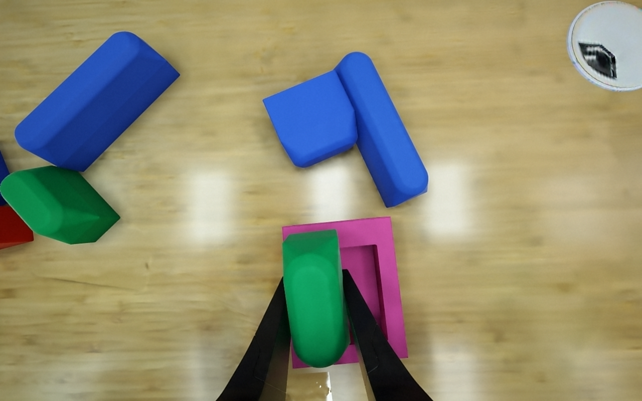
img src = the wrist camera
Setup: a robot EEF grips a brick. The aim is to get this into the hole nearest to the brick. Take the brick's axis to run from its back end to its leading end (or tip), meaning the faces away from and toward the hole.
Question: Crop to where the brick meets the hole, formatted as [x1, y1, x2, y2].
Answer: [170, 171, 400, 401]
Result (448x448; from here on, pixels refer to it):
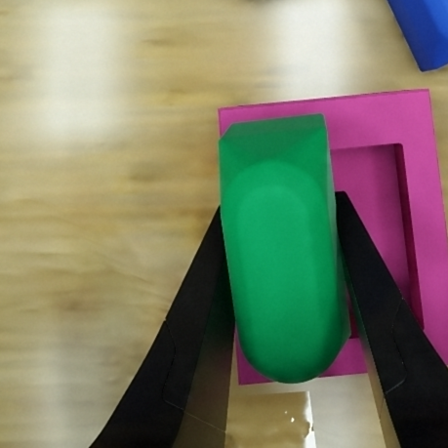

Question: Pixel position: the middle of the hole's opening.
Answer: (366, 239)

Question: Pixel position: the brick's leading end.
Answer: (288, 210)

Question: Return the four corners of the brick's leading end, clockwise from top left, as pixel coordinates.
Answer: (229, 123), (324, 112), (346, 296), (254, 304)

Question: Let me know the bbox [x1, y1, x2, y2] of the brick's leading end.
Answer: [229, 112, 346, 304]

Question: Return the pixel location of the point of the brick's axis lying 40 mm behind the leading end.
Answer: (280, 285)

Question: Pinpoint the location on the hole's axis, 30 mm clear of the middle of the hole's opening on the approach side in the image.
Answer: (384, 274)

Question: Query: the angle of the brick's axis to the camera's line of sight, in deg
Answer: 25°

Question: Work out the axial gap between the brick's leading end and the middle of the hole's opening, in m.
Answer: 0.012 m

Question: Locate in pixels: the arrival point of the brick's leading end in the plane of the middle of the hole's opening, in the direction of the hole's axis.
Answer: (289, 202)

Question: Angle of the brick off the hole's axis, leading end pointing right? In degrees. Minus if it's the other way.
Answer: 4

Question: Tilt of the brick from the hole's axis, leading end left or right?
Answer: Right

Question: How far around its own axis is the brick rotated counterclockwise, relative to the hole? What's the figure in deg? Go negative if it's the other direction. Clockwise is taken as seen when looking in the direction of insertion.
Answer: 1

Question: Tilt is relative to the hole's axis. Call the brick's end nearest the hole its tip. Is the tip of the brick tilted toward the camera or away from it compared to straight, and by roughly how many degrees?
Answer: Toward the camera, 10°

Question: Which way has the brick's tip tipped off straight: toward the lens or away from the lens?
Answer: Toward the lens, by 10°.

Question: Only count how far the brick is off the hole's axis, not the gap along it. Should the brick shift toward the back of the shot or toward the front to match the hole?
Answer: Toward the back

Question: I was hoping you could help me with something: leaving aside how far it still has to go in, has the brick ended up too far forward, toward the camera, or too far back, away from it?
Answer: forward
